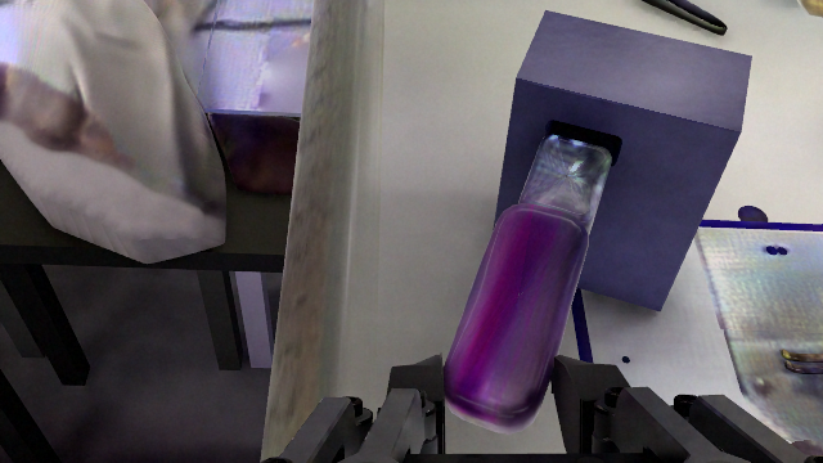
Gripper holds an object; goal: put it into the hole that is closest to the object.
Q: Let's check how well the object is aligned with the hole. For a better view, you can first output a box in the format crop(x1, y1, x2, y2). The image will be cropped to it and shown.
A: crop(340, 30, 700, 390)
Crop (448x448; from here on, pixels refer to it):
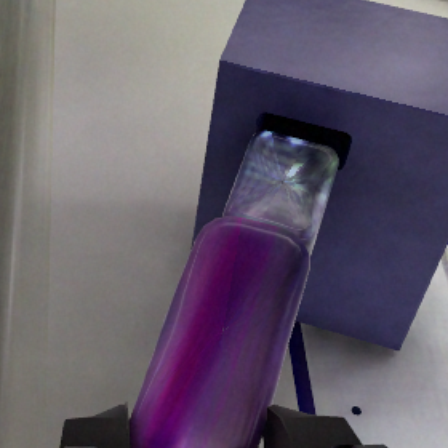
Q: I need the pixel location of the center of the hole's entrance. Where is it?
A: (300, 142)
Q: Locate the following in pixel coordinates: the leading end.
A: (295, 149)
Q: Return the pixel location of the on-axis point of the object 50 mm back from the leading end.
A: (244, 302)
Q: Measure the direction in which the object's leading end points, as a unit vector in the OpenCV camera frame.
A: [0.35, -0.78, 0.51]
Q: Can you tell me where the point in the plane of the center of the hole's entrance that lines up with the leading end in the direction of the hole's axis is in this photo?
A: (297, 145)
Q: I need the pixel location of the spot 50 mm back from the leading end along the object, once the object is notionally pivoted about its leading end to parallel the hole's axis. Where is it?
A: (249, 288)
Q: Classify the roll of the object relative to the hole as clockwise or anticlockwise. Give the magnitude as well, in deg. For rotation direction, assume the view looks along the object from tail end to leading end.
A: 0 degrees
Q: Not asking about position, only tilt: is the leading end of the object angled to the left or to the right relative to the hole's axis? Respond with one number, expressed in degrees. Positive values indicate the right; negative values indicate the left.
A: 0
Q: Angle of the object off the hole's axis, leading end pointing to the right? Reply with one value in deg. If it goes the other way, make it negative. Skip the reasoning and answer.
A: 0
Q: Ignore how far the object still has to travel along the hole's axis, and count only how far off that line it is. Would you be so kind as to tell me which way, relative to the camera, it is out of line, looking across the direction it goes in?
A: Away from the camera
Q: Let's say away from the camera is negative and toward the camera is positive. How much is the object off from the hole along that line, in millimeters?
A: -2 mm
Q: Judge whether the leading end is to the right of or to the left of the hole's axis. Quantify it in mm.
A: left, 1 mm
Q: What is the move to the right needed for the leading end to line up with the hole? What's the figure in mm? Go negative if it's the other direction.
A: 1
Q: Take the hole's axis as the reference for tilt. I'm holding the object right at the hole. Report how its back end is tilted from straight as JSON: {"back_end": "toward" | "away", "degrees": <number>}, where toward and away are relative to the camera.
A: {"back_end": "away", "degrees": 7}
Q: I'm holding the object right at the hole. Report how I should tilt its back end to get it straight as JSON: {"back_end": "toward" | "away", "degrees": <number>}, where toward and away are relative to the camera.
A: {"back_end": "toward", "degrees": 7}
